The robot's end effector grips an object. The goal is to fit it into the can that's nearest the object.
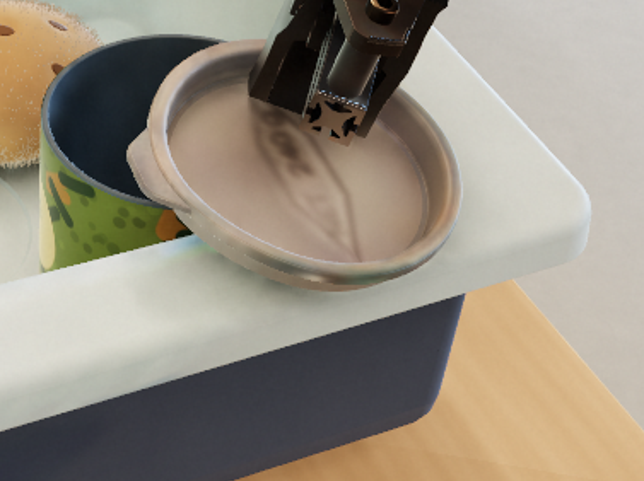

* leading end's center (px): [294, 178]
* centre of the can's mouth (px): [182, 114]
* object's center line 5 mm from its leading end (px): [301, 161]
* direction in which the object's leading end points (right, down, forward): [-0.23, 0.74, 0.64]
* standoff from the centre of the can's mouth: 7.3 mm
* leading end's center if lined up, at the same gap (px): [184, 88]
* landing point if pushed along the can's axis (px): [290, 205]

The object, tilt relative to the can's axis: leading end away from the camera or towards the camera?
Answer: away

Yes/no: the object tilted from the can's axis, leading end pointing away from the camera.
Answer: yes

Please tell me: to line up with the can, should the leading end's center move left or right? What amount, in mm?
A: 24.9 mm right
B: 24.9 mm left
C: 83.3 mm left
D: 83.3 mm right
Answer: B

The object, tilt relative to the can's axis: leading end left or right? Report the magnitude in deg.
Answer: 12° left

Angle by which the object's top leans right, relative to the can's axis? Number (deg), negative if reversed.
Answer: 12

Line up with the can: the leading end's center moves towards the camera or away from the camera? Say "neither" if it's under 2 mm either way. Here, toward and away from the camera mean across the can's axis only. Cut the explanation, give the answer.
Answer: away
